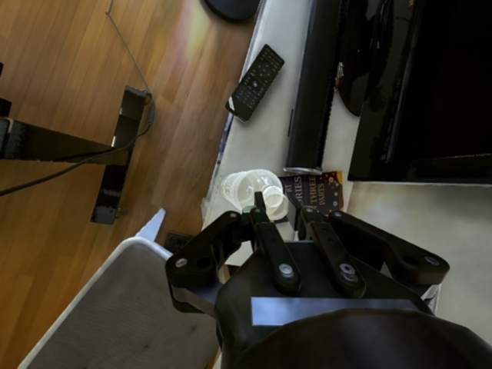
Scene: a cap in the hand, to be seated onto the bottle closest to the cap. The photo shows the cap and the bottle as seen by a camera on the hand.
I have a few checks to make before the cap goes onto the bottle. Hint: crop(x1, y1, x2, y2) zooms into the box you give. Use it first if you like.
crop(220, 150, 320, 250)
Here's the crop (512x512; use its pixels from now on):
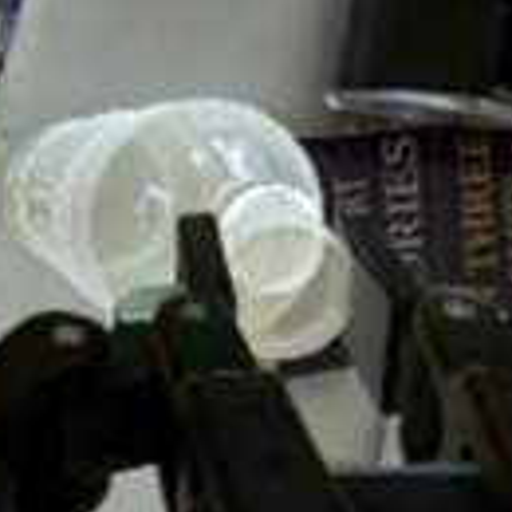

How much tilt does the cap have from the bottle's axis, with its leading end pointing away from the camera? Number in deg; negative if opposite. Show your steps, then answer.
Leading end at [273, 274]
10 mm back along its center line: [283, 290]
If it were straight, that would be at [297, 282]
The difference has a component of 10.2 px closer to the camera
At about 4.87 px/mm, that's 10.2 / 4.87 = 2.1 mm
Its rear end leans asin(2.1 / 10) = 12° that way, so its leading end points farther from the camera
So: 12

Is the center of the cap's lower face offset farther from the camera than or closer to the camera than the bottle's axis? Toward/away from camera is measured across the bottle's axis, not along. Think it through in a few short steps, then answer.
Leading end at [273, 274], bottle at [279, 240]
Gap along the axis ≈ 7.9 mm
Pushed straight on, it lands at [256, 268]
Its miss has a component of 14.7 px closer to the camera
Scale that way ≈ 4.42 px/mm
Offset = 14.7 / 4.42 = 3.3 mm
So: Closer

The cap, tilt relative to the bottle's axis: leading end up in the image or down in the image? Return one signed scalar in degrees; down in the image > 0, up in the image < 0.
-12
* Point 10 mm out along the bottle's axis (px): [302, 245]
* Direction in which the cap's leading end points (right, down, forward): [-0.02, -0.18, 0.98]
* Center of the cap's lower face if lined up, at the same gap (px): [297, 244]
